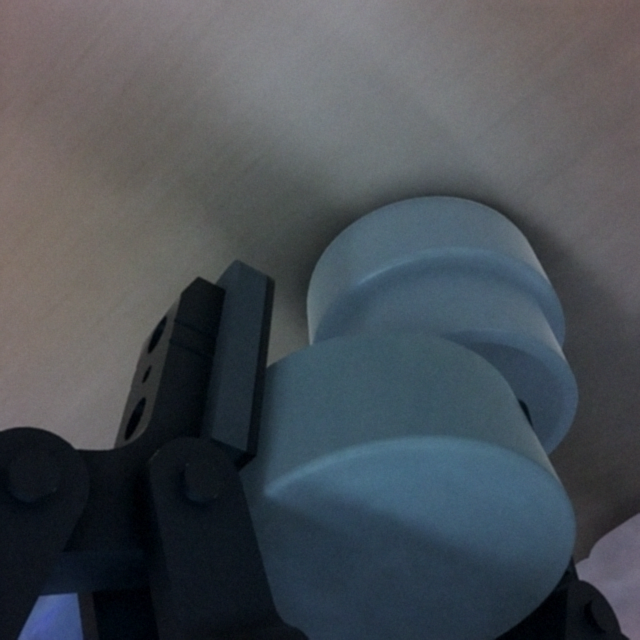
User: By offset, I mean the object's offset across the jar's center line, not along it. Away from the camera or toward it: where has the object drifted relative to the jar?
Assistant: Toward it

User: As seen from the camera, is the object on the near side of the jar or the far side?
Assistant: near

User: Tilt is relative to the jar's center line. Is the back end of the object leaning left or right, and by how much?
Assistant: Right, 4°

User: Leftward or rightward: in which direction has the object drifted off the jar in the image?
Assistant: Leftward

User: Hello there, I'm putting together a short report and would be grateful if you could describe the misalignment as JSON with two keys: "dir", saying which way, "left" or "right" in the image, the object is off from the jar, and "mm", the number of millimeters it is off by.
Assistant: {"dir": "left", "mm": 17}

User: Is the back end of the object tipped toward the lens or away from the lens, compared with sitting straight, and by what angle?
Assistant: Toward the lens, 3°

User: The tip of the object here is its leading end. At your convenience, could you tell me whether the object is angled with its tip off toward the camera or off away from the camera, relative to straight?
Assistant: Away
